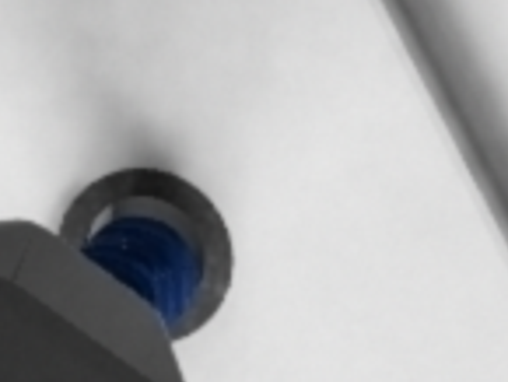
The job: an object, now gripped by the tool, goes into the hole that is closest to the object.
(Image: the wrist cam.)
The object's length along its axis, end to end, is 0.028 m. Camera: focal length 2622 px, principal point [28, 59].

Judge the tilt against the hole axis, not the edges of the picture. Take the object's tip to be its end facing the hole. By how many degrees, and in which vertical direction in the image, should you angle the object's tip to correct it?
7° down
